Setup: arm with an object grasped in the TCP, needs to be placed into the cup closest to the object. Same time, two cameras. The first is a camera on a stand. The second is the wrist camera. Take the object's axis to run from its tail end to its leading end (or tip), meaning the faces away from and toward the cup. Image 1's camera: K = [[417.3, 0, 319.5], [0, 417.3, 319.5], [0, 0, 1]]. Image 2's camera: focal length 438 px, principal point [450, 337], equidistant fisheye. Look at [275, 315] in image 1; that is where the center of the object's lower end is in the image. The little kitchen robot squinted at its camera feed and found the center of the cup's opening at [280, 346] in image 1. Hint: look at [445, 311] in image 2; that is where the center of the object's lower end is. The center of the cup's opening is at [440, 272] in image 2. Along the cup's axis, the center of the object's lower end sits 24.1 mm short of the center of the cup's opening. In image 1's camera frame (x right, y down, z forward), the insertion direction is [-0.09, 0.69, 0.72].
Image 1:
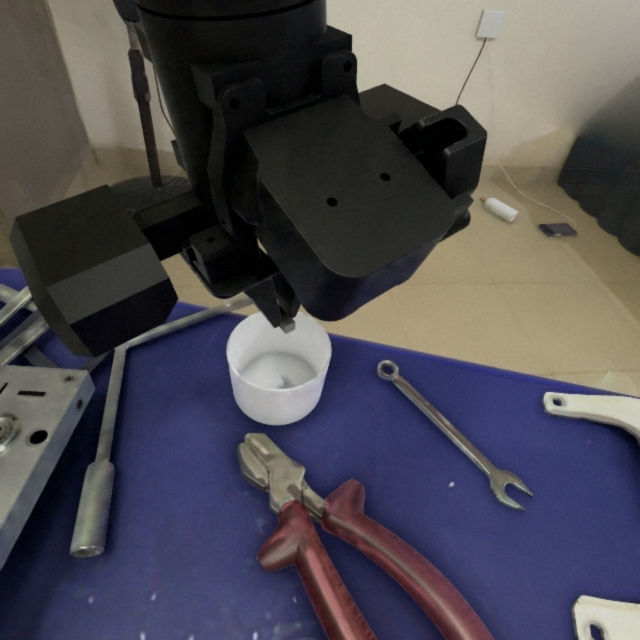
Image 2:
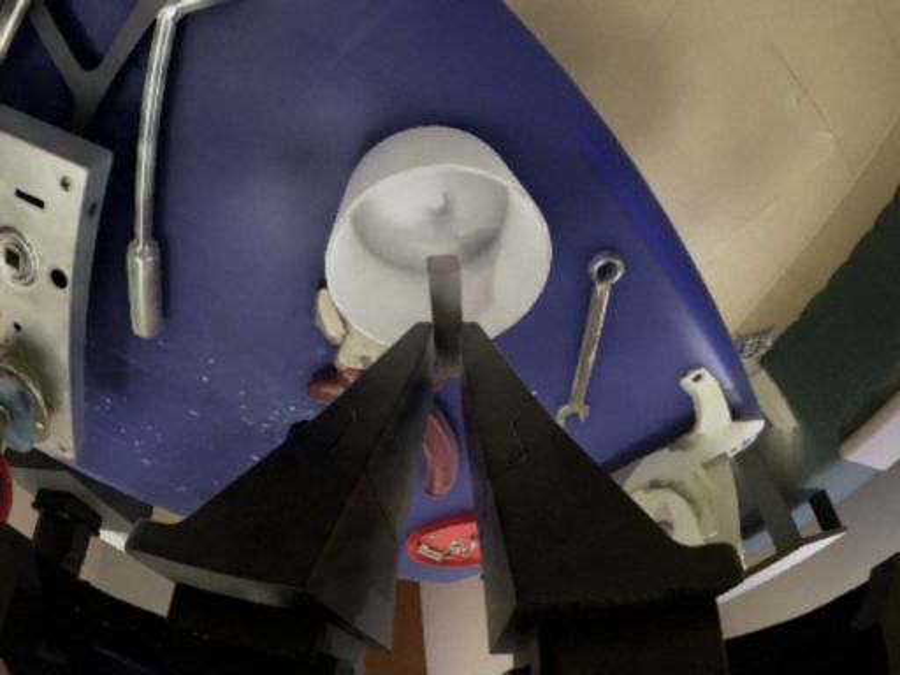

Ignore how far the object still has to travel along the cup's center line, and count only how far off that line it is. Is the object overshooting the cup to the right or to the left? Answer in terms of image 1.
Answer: left

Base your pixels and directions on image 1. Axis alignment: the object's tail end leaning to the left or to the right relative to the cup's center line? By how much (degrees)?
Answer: 0°

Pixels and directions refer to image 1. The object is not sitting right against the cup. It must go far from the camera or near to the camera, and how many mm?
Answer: Near to the camera, by 4.2 mm.
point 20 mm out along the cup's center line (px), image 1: [280, 325]
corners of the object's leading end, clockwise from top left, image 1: [255, 301], [265, 297], [295, 329], [285, 334]
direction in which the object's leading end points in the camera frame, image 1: [-0.08, 0.70, 0.71]
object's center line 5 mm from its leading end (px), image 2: [447, 325]
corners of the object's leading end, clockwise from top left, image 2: [425, 255], [457, 252], [461, 358], [435, 360]
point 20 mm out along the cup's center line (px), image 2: [446, 317]
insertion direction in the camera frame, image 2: [-0.10, -0.69, 0.72]
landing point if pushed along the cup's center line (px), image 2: [437, 257]
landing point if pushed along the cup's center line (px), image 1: [274, 341]
